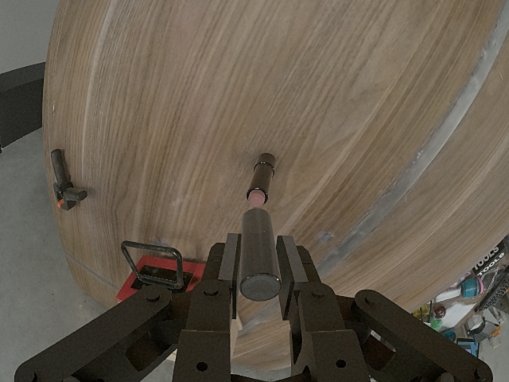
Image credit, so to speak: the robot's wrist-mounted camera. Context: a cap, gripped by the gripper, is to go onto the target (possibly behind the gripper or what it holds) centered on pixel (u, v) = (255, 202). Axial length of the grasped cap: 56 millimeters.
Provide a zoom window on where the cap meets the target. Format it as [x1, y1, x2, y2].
[210, 190, 310, 290]
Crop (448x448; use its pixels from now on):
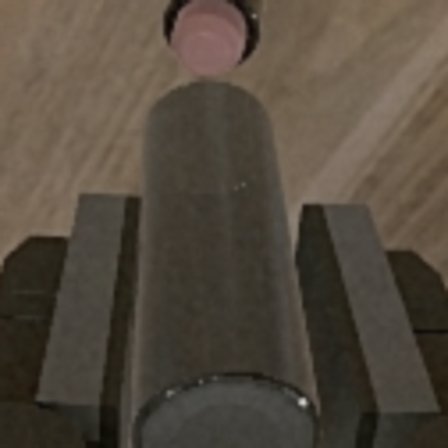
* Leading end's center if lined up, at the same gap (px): [182, 135]
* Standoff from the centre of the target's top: 19.8 mm
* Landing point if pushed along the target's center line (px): [226, 58]
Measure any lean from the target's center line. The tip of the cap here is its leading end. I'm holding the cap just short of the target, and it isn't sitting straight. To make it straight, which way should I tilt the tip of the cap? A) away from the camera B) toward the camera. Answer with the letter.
B
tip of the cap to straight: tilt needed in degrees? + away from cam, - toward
-11.0°
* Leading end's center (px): [207, 139]
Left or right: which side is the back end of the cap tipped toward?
Right
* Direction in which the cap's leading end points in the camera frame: [-0.03, -0.39, 0.92]
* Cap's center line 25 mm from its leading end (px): [214, 247]
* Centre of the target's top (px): [204, 54]
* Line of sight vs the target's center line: 35.9 deg
